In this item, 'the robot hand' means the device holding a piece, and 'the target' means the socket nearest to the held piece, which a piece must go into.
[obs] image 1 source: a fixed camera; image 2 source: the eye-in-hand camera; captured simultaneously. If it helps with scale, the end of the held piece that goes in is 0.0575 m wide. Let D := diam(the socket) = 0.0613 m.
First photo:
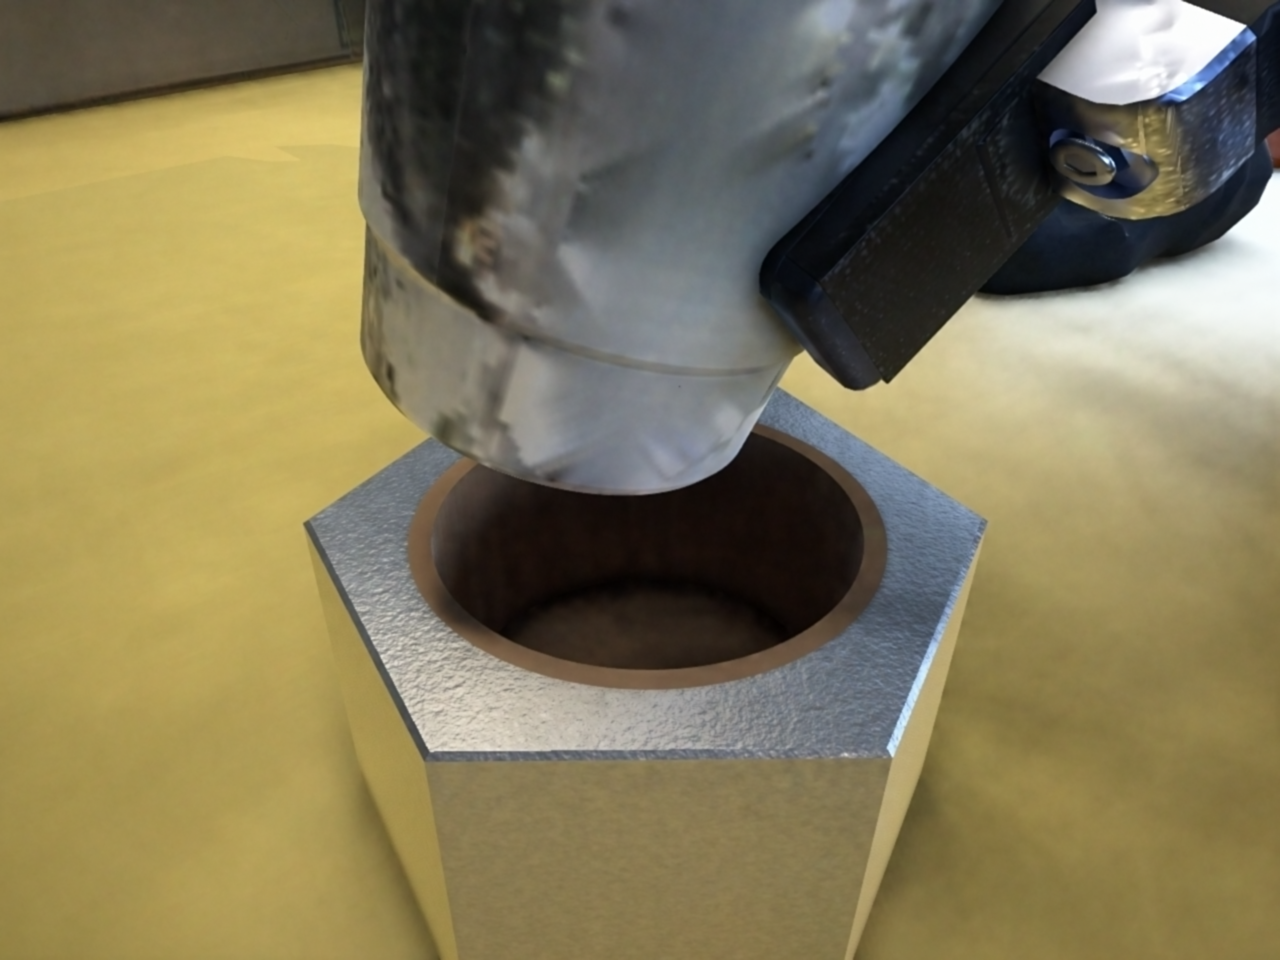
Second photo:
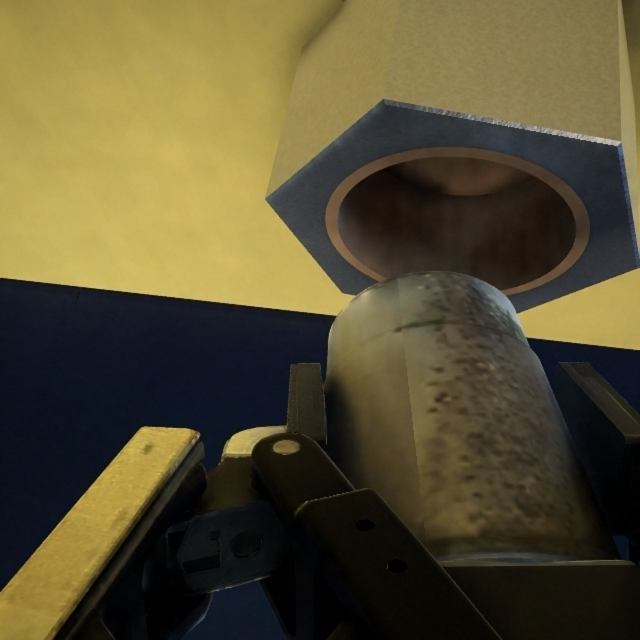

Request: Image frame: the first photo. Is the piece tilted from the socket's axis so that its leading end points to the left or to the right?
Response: left
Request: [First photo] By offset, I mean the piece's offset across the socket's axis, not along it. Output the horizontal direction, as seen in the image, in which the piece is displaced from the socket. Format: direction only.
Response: left
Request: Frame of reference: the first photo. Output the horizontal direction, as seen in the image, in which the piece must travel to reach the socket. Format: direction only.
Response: right
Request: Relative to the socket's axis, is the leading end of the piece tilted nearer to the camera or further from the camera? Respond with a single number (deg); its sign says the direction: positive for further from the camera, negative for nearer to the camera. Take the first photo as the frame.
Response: 2
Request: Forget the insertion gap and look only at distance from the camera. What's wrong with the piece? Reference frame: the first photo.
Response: Too close to the camera.
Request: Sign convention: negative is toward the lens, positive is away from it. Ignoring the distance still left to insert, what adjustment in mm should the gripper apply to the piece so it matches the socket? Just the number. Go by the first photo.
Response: 2.9
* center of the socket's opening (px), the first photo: (648, 518)
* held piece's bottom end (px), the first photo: (558, 383)
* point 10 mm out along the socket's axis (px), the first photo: (649, 459)
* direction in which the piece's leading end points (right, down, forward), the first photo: [-0.30, 0.79, 0.54]
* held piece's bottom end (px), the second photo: (421, 332)
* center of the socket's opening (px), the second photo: (452, 235)
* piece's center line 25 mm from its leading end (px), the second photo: (433, 414)
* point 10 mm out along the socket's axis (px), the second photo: (448, 268)
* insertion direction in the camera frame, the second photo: [0.17, -0.88, 0.44]
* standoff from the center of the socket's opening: 23.2 mm
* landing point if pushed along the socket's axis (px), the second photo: (429, 256)
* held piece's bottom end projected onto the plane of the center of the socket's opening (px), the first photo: (564, 531)
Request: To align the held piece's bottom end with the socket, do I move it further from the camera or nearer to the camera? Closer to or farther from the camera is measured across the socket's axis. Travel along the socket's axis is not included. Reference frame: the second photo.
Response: nearer
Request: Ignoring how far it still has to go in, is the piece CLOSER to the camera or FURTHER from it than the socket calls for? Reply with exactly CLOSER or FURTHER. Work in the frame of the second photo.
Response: FURTHER
